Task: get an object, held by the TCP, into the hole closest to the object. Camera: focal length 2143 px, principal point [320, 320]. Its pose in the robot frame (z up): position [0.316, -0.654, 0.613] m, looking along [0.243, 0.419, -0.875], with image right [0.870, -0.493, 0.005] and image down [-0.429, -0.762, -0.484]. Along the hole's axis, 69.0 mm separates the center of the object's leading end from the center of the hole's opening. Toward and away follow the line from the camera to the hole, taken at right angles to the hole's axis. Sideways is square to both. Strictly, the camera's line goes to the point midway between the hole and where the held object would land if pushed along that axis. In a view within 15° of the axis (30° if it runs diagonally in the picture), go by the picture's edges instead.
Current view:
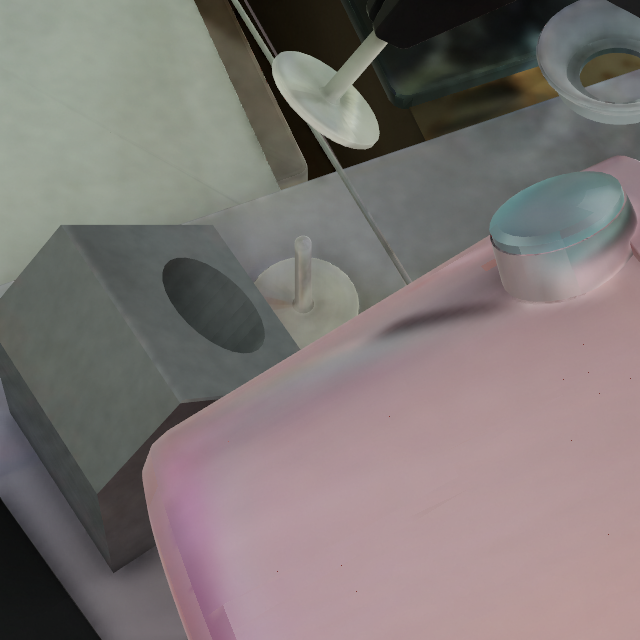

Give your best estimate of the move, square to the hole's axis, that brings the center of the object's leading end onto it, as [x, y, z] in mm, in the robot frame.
[6.3, -11.4, -6.0]

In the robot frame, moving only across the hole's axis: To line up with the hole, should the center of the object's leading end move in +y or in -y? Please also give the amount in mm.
-y, 11.4 mm

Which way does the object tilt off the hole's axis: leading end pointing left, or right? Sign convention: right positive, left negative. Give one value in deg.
+0.3

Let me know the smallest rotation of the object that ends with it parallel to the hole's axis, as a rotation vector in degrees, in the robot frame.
[0, 0, 0]

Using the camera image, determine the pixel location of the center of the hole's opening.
[214, 304]

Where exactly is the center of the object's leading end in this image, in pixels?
[323, 102]

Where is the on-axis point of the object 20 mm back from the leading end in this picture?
[369, 49]

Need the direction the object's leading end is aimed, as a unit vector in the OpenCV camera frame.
[-0.60, 0.65, 0.46]

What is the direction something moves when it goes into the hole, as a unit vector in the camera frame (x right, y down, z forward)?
[-0.61, 0.65, 0.46]

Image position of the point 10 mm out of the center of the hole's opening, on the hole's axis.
[235, 281]

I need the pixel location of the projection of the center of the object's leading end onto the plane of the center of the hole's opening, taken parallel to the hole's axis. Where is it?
[174, 273]
